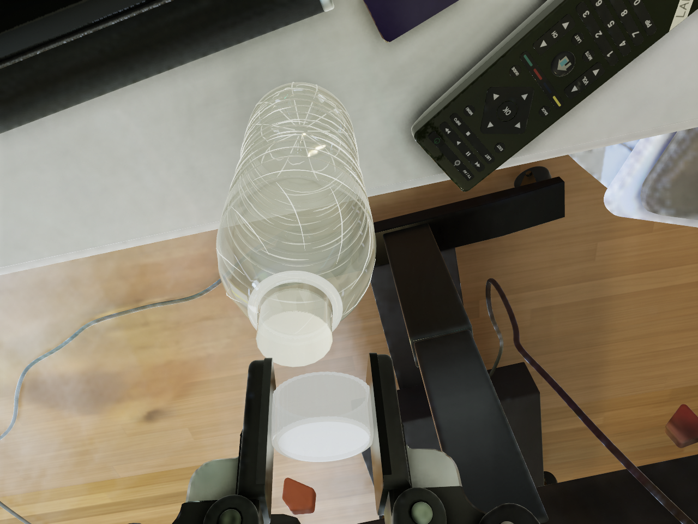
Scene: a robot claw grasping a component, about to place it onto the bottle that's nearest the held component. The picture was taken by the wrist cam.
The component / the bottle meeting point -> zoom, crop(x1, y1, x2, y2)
crop(220, 280, 420, 480)
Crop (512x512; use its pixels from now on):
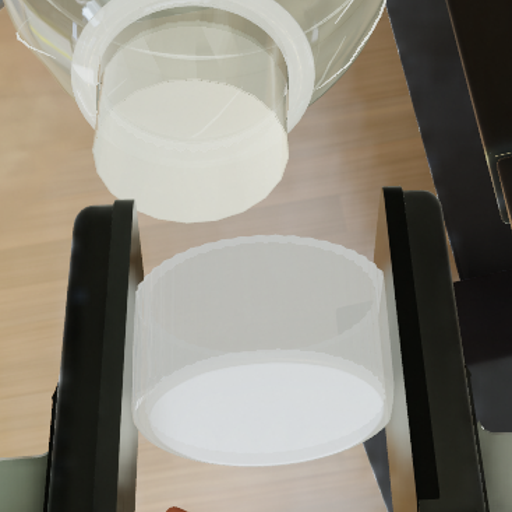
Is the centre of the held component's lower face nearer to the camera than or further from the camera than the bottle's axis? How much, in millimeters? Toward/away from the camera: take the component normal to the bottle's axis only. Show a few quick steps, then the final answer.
Leading end at (262, 301), bottle at (191, 154)
Gap along the axis ≈ 18.9 mm
Pushed straight on, it lands at (258, 182)
Its miss has a component of 28.8 px further from the camera
Scale that way ≈ 5.91 px/mm
Offset = 28.8 / 5.91 = 4.9 mm
So: Further, 4.9 mm
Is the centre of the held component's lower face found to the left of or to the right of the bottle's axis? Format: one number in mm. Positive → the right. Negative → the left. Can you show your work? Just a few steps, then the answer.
Leading end at (262, 301), bottle at (191, 154)
Gap along the axis ≈ 18.9 mm
Pushed straight on, it lands at (258, 182)
Its miss has a component of 67.5 px to the right
Scale that way ≈ 8.08 px/mm
Offset = 67.5 / 8.08 = 8.4 mm
So: 8.4
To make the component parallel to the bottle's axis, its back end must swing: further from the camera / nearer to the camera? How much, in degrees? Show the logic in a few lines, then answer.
If it were straight, the component would be seen about 49° from end-on
It's seen about 62° from end-on
Its back end leans 62 - 49 = 13° further from the camera, so its leading end points nearer to the camera
So: Nearer, 13 degrees
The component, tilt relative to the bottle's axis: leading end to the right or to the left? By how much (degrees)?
Left, 1 degree
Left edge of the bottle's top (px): (92, 155)
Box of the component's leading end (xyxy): [132, 233, 390, 360]
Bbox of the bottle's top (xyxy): [93, 79, 288, 223]
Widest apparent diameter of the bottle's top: 195 px
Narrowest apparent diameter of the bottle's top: 144 px
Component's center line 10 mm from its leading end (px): (265, 385)
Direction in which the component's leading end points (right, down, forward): [-0.07, -0.73, 0.68]
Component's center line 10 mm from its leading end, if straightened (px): (264, 374)
